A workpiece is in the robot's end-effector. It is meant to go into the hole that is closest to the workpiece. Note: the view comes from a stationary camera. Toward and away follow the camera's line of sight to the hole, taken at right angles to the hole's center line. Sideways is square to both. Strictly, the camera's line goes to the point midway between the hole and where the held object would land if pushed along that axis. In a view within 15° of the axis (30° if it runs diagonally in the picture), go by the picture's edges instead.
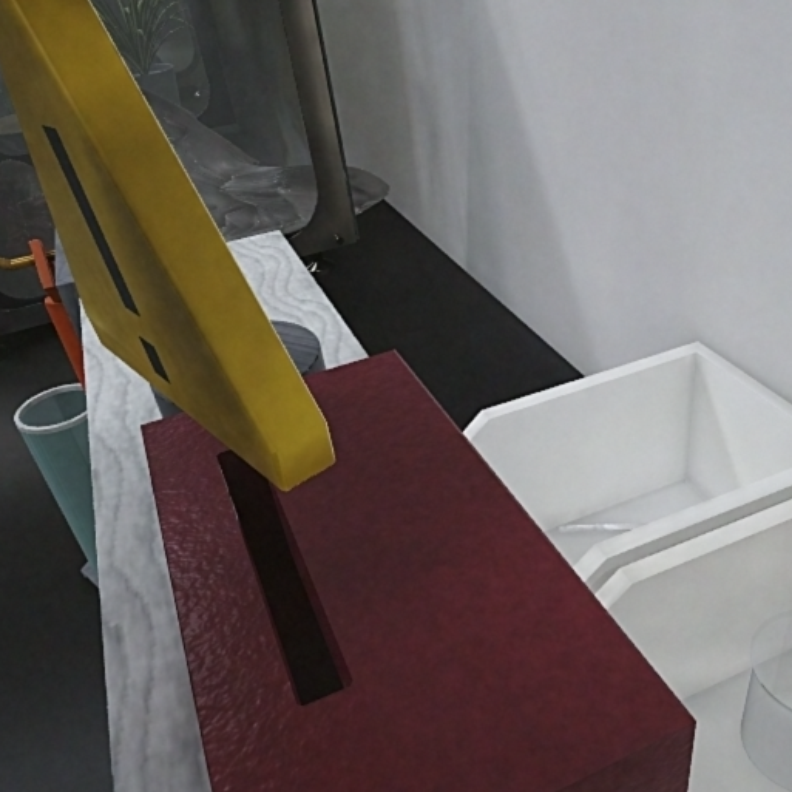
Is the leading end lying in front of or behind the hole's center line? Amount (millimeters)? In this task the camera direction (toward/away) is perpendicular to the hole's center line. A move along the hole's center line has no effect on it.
1 mm in front
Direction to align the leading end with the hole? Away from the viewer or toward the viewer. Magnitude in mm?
1 mm away
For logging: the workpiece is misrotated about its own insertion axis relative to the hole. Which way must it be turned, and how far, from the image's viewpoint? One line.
clockwise 16.4 degrees
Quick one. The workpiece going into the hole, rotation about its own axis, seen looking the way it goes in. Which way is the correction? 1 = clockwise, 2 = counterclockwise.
1
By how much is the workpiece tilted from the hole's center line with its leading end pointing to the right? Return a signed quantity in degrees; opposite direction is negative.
3.4
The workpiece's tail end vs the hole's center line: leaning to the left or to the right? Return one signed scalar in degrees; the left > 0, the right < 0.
3.4
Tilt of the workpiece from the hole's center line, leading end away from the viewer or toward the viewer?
Toward
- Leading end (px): (200, 395)
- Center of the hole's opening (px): (272, 548)
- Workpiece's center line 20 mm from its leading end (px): (140, 255)
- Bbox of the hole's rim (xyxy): [215, 441, 354, 708]
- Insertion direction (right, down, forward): [0.09, 0.80, 0.59]
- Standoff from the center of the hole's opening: 30 mm
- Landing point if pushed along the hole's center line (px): (256, 557)
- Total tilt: 4.4°
